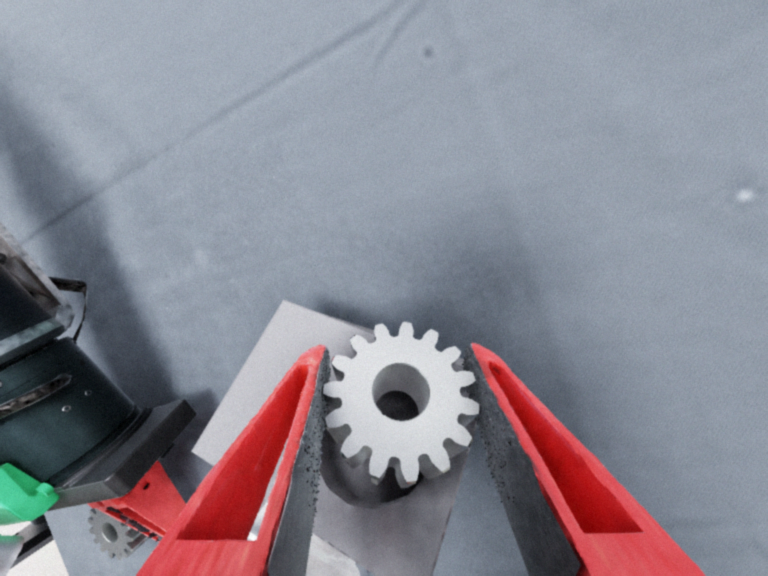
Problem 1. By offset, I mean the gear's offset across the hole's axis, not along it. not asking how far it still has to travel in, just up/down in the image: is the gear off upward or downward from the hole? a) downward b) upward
b

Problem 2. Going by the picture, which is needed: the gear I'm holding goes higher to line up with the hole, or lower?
lower

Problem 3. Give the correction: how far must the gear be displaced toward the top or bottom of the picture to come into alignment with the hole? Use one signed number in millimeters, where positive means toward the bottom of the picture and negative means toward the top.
+6.0 mm

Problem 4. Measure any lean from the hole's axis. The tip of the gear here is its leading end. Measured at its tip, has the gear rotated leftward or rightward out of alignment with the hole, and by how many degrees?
Leftward, 12°

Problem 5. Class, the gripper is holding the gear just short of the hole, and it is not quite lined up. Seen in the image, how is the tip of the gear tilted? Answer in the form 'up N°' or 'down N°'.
down 7°

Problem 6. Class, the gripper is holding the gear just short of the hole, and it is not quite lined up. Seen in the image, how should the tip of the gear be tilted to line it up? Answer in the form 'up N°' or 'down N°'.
up 7°

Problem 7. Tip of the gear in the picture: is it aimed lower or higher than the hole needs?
lower

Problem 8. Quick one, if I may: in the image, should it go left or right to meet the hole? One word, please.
left
